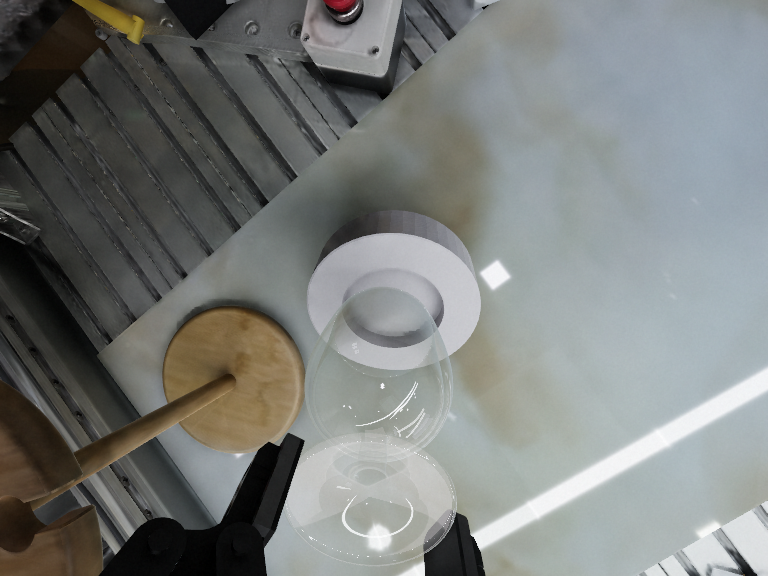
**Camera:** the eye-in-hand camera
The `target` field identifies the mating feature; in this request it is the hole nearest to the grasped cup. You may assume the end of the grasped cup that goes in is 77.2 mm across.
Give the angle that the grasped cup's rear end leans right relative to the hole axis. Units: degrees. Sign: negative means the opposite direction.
1

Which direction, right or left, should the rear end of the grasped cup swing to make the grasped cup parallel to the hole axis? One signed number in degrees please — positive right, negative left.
-1

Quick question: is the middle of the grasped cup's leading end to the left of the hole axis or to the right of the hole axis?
left

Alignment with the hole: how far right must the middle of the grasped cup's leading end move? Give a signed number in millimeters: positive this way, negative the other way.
5.6

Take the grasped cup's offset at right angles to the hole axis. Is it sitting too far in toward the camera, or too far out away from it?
Too far in toward the camera

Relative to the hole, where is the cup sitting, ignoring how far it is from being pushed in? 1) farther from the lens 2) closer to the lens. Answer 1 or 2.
2

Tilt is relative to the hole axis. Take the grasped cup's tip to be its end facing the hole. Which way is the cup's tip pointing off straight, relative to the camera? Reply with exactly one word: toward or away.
away

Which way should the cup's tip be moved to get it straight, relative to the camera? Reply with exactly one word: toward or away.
toward

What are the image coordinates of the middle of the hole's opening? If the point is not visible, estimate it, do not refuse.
(392, 311)

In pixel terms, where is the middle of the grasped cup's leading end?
(383, 334)

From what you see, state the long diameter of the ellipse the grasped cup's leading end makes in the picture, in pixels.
102 px

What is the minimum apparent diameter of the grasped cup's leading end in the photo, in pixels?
91 px

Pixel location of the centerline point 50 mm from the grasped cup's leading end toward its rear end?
(380, 373)

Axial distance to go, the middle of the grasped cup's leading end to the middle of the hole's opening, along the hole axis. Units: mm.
34.2 mm

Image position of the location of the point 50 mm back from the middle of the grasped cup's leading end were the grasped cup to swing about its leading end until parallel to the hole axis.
(377, 390)

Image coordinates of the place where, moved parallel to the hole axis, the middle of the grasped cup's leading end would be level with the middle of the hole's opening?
(385, 304)
